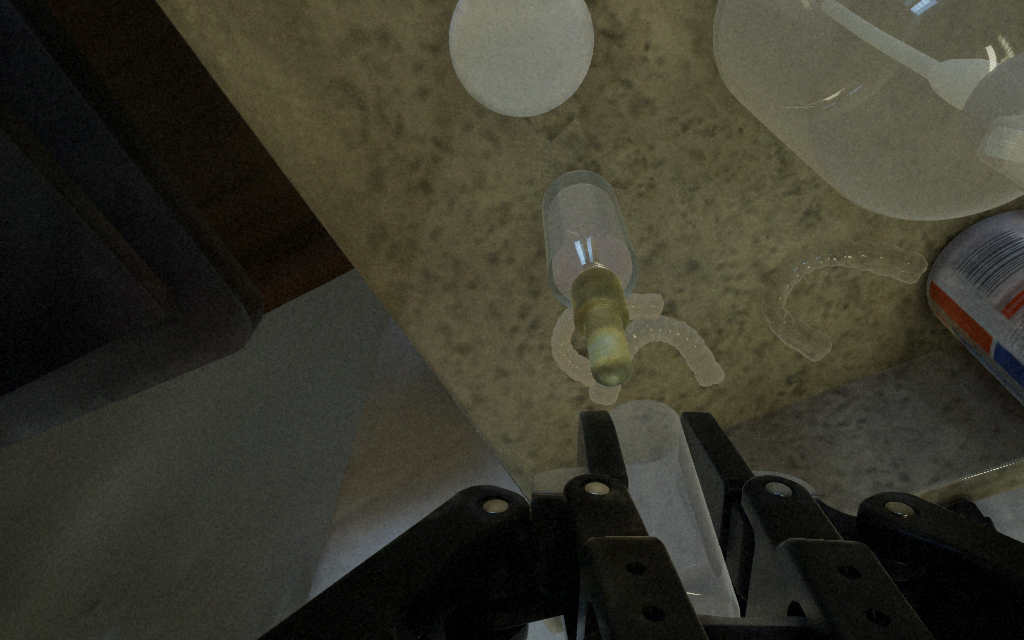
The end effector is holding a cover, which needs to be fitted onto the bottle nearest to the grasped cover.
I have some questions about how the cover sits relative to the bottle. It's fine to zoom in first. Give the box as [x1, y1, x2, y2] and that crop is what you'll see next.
[550, 310, 860, 620]
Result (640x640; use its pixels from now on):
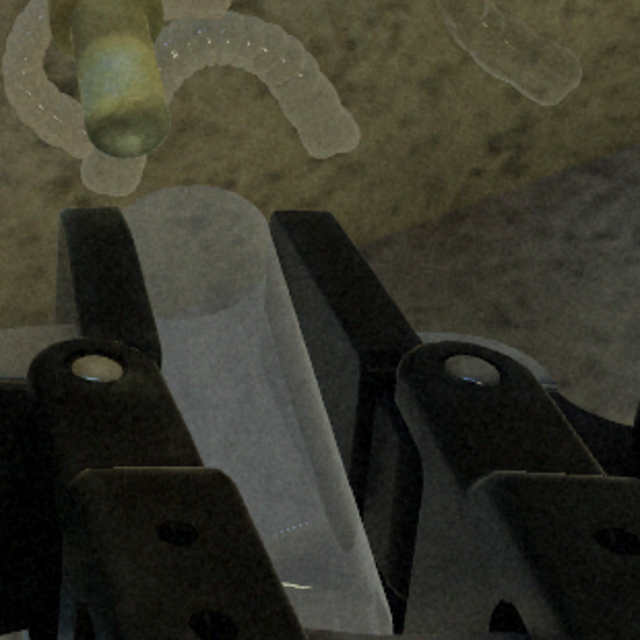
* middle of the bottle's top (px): (129, 129)
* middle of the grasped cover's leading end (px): (184, 254)
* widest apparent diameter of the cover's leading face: 177 px
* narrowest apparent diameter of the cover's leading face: 133 px
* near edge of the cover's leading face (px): (170, 185)
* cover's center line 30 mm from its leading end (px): (230, 442)
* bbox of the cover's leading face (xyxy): [96, 184, 273, 319]
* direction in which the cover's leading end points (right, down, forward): [0.01, -0.50, 0.87]
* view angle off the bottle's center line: 37°
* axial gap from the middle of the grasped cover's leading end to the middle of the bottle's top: 31 mm
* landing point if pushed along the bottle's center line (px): (151, 103)
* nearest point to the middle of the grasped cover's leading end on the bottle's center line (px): (158, 281)
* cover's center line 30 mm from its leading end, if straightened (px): (228, 450)

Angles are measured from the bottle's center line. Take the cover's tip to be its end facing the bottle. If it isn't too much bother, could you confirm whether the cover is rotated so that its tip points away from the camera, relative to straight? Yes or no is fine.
Yes

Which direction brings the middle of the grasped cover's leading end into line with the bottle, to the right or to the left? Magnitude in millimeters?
left, 4 mm

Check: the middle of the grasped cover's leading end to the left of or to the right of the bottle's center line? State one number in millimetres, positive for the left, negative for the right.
-4

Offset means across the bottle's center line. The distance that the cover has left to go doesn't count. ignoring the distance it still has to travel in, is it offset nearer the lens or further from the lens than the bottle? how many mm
nearer the lens, 4 mm
